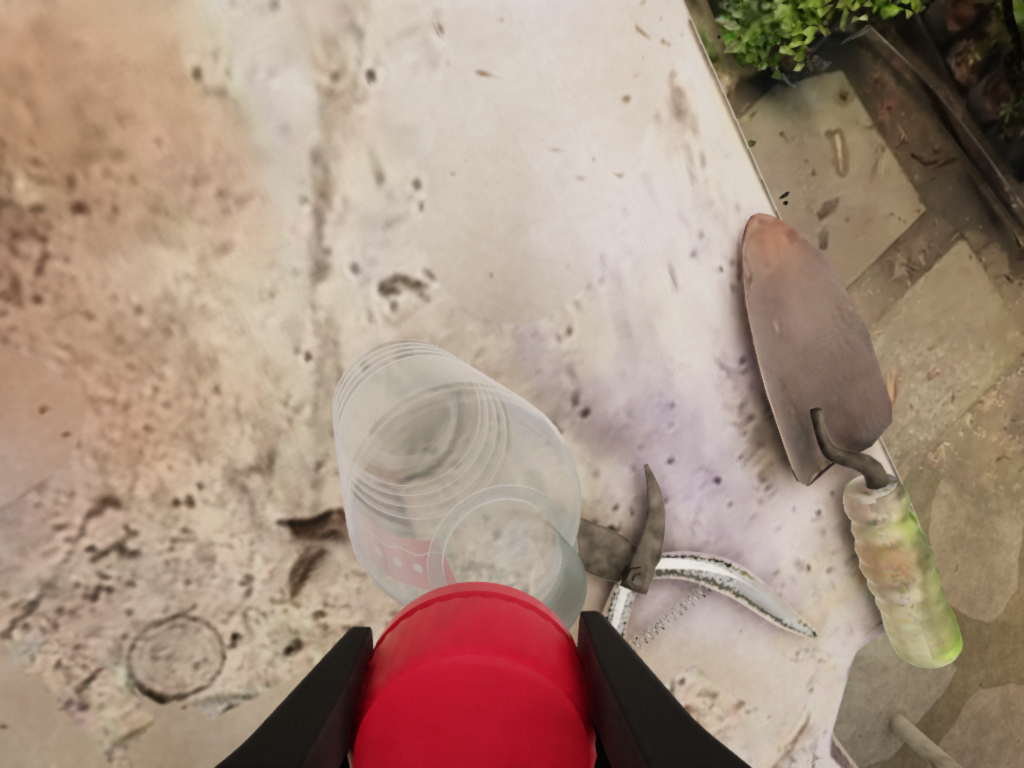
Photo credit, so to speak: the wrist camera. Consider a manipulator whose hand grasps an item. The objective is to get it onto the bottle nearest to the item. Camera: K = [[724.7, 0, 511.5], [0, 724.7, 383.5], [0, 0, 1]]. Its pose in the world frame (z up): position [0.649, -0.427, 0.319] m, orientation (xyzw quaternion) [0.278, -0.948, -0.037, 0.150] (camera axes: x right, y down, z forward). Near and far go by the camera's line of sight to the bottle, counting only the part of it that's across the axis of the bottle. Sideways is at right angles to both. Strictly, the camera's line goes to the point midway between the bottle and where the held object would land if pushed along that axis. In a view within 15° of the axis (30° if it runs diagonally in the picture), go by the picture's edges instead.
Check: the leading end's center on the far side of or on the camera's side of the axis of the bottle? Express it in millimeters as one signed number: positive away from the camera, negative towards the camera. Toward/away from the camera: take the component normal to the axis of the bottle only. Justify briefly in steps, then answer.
Leading end at (476, 681), bottle at (526, 593)
Gap along the axis ≈ 28.7 mm
Pushed straight on, it lands at (442, 597)
Its miss has a component of 37.9 px towards the camera
Scale that way ≈ 4.79 px/mm
Offset = 37.9 / 4.79 = 7.9 mm
=> -7.9
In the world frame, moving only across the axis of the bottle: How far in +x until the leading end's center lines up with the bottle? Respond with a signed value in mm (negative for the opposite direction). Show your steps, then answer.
Move right ≈ 14.1 mm, along [-0.51, -0.86, 0.00]
Move away from the camera ≈ 7.9 mm, along [-0.86, 0.51, 0.00]
x: 14.1 × -0.51 + 7.9 × -0.86 = -14.0 mm
=> -14.0
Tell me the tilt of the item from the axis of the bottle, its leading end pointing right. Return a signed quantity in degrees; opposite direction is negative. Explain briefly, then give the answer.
Leading end at (476, 681)
10 mm back along its center line: (474, 724)
If it were straight, that would be at (492, 722)
The difference has a component of 17.2 px left
At about 7.65 px/mm, that's 17.2 / 7.65 = 2.2 mm
Its back end leans asin(2.2 / 10) = 13° that way, so its leading end points right
=> 13
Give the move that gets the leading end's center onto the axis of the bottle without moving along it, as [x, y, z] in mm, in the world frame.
[-14.0, -8.1, 0.0]
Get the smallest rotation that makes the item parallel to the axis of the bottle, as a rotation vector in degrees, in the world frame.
[8, -11, 0]
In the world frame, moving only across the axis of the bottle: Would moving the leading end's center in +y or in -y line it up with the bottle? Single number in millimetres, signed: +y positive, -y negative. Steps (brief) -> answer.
Move right ≈ 14.1 mm, along [-0.51, -0.86, 0.00]
Move away from the camera ≈ 7.9 mm, along [-0.86, 0.51, 0.00]
y: 14.1 × -0.86 + 7.9 × 0.51 = -8.1 mm
=> -8.1
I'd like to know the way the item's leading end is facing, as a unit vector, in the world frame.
[-0.19, -0.15, -0.97]
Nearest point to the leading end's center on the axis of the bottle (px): (578, 672)
